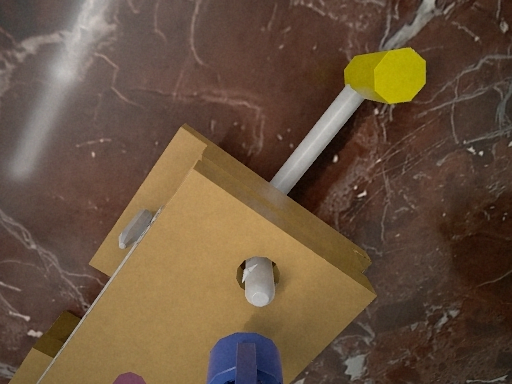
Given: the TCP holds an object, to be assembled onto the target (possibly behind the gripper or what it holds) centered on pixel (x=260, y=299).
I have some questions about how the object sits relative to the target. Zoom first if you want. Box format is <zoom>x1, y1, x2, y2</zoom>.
<zoom>140, 214, 310, 384</zoom>
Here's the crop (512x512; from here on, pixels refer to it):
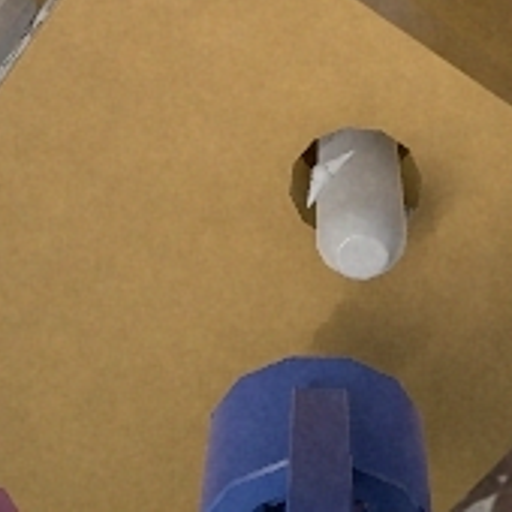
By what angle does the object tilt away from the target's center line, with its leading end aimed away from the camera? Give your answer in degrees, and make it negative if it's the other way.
-5
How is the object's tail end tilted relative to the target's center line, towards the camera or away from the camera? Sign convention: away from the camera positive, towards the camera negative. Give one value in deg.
5
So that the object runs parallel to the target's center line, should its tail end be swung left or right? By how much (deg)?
0 degrees
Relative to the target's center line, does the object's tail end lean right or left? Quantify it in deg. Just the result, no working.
0 degrees
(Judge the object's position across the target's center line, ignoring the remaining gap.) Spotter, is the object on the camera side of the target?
No
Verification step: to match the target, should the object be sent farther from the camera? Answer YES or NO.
NO
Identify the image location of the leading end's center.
[316, 431]
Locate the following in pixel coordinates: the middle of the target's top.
[362, 257]
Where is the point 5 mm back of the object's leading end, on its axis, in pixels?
[315, 474]
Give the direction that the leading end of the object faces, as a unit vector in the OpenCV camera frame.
[-0.02, -0.41, 0.91]
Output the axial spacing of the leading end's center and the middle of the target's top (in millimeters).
3.6 mm
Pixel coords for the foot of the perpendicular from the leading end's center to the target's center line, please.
[363, 280]
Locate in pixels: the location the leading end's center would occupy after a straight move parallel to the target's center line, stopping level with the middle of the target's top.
[317, 404]
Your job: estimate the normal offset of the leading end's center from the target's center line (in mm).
18.6 mm
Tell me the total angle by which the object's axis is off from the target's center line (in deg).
5 degrees
